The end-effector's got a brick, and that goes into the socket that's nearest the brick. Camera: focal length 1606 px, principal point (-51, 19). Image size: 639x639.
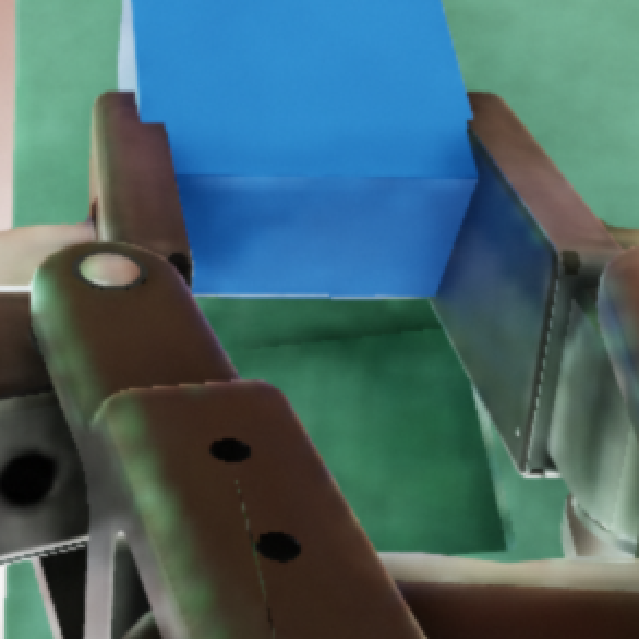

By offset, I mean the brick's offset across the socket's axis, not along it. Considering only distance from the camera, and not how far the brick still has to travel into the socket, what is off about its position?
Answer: It is too far from the camera
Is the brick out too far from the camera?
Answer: Yes
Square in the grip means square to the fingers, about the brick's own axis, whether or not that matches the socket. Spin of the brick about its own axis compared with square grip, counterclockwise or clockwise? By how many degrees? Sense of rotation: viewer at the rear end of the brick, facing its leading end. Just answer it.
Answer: 0°
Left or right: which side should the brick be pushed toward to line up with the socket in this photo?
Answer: right
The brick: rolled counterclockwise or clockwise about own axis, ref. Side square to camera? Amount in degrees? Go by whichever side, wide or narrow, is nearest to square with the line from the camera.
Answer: 15° counterclockwise
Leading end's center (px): (266, 201)
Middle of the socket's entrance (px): (316, 411)
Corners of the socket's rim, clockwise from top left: (149, 295), (454, 260), (517, 550), (164, 577)
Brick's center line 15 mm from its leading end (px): (284, 110)
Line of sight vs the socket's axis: 31°
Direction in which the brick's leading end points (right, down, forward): [0.02, 0.71, 0.71]
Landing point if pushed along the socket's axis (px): (289, 315)
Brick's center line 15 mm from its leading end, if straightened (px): (248, 113)
